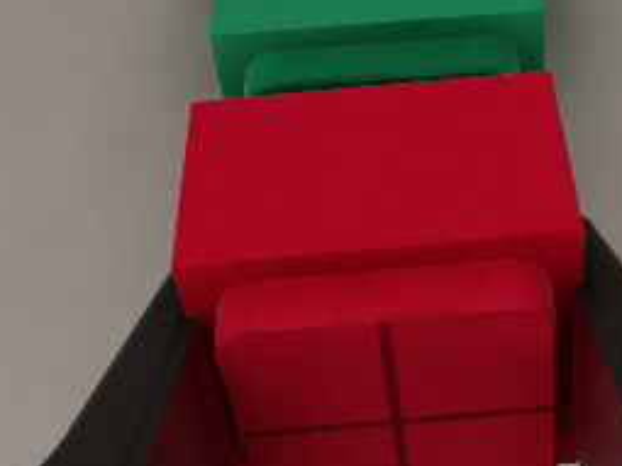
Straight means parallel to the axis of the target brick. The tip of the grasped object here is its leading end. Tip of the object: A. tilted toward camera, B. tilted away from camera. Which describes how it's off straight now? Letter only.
B
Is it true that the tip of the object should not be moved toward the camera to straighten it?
No
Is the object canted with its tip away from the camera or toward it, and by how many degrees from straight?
Tip away from the camera, 2.7°
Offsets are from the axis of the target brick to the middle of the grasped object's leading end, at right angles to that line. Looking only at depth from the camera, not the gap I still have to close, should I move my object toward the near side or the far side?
Toward the far side.
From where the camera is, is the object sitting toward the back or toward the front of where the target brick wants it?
front
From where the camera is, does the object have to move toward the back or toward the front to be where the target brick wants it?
back
